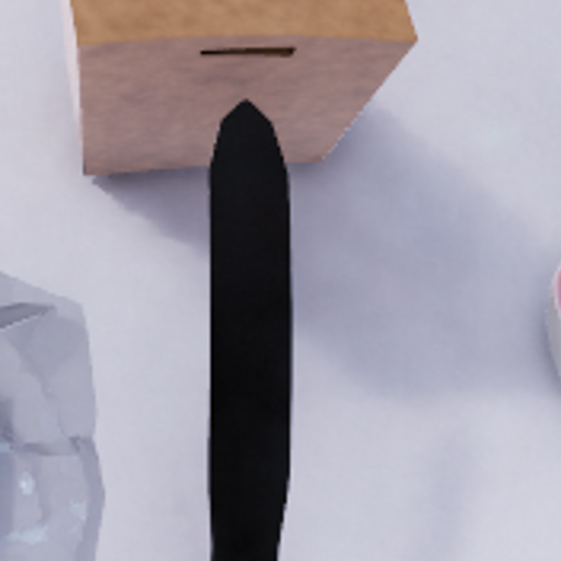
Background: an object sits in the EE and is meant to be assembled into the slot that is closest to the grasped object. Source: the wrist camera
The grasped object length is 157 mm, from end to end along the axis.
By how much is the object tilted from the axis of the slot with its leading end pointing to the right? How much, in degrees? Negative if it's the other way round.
9
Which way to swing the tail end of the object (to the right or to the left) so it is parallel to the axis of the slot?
Right
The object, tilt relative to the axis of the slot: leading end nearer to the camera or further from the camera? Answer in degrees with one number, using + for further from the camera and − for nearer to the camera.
-7
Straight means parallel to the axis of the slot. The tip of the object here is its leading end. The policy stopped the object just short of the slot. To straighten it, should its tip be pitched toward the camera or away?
Its tip should be pitched away from the camera.
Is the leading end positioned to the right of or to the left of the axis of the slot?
Left
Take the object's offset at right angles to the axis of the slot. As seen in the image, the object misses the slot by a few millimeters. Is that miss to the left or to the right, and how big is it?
To the left, 2.3 mm
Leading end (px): [246, 99]
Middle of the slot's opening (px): [247, 53]
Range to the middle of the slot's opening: 16.3 cm
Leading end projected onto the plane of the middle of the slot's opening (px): [235, 53]
